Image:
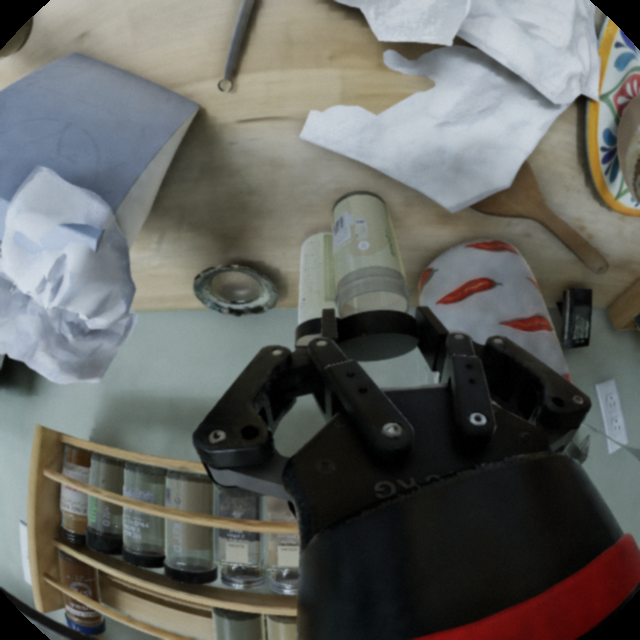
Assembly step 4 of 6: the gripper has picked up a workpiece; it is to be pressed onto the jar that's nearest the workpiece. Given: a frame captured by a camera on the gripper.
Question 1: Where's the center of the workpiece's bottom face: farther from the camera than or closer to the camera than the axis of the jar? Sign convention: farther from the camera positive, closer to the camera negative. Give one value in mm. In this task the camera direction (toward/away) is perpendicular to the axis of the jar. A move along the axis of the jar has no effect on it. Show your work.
Leading end at (373, 329), jar at (374, 311)
Gap along the axis ≈ 14.7 mm
Pushed straight on, it lands at (371, 308)
Its miss has a component of 3.3 px closer to the camera
Scale that way ≈ 0.82 px/mm
Offset = 3.3 / 0.82 = 4.0 mm
Final answer: -4.0
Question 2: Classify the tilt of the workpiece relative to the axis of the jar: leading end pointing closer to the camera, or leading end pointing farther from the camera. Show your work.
Leading end at (373, 329)
10 mm back along its center line: (375, 344)
If it were straight, that would be at (375, 344)
The difference has a component of 0.6 px farther from the camera
At about 0.7 px/mm, that's 0.6 / 0.7 = 0.9 mm
Its tail end leans asin(0.9 / 10) = 5° that way, so its leading end points closer to the camera
Final answer: closer
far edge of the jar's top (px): (376, 328)
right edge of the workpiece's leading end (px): (416, 324)
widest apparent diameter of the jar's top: 74 px
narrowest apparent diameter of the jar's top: 38 px
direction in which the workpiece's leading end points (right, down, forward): [-0.03, -0.91, 0.42]
